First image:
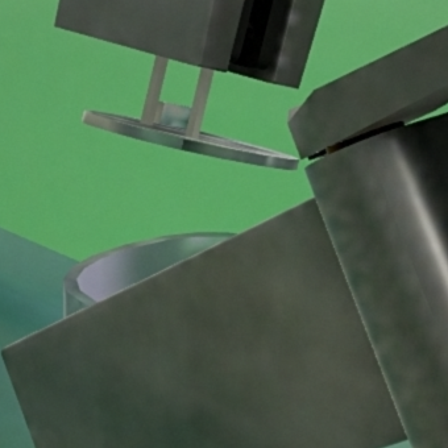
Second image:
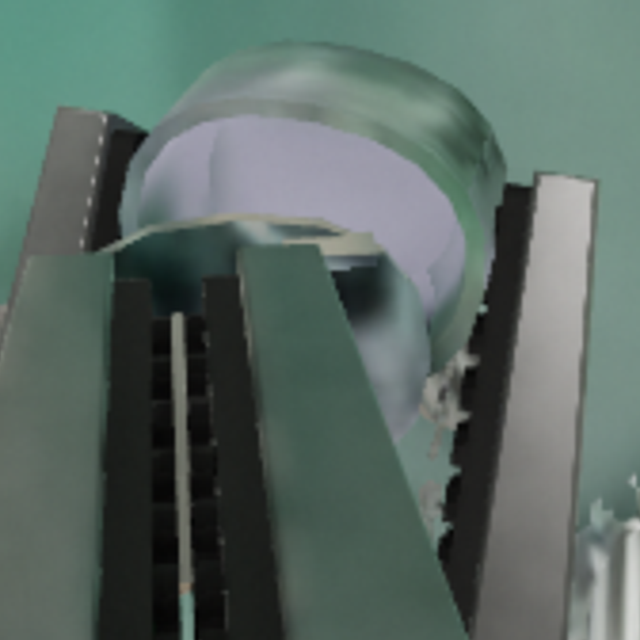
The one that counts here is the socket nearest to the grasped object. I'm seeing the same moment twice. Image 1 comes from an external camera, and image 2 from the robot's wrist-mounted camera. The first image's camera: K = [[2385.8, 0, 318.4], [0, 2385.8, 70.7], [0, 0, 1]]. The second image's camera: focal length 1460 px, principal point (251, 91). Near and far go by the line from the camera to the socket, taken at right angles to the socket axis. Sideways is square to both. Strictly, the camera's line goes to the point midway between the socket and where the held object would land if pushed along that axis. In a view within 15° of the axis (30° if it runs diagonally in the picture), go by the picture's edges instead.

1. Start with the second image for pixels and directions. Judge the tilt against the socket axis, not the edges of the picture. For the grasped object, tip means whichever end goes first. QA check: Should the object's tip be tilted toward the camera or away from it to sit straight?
The tip should be tilted 10° toward the camera.

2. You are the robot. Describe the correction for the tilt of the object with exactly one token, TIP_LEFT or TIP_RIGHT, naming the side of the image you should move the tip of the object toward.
TIP_RIGHT

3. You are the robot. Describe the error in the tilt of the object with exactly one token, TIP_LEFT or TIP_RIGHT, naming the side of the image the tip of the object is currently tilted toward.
TIP_LEFT
